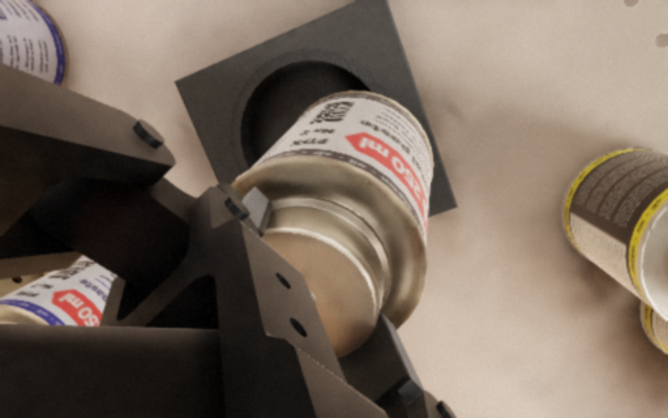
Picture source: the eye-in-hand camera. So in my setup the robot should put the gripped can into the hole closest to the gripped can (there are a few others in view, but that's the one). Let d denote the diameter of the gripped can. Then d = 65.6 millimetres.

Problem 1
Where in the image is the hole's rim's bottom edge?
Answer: [312, 208]
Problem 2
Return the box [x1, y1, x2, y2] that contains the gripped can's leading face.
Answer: [286, 90, 433, 229]
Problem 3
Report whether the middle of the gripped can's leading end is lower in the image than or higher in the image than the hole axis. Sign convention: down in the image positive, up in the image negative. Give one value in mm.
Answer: 10.3
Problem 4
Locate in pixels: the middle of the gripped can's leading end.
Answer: [357, 164]
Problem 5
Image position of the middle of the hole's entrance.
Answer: [311, 137]
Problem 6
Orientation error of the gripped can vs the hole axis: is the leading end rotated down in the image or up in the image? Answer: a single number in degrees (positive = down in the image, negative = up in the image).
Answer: -14
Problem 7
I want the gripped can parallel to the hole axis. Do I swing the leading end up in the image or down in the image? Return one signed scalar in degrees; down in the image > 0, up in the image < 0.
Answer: 14
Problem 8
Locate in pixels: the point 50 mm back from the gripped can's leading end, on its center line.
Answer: [334, 216]
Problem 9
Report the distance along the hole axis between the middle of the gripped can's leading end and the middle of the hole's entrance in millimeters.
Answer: Can't tell exactly from nearly end-on: probably 13 to 37 mm. A side view would settle it.
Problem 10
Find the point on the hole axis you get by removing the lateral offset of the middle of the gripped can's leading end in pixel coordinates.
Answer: [304, 140]
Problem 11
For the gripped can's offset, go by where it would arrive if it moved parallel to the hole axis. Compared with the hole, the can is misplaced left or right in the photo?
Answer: Right
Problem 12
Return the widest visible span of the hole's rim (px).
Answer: 149 px
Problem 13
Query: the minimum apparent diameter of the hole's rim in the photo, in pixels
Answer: 144 px
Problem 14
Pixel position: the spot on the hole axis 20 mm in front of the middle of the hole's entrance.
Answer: [304, 140]
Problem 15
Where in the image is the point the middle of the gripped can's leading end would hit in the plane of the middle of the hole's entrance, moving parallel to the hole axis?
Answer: [360, 159]
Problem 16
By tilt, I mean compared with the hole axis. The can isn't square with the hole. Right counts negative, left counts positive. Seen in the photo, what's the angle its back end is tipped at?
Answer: 6°
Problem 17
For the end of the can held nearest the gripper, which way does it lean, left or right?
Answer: left
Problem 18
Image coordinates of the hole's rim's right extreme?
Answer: [385, 137]
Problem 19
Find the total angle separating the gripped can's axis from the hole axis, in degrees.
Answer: 15°
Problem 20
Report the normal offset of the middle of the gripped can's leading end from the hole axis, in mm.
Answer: 26.0 mm
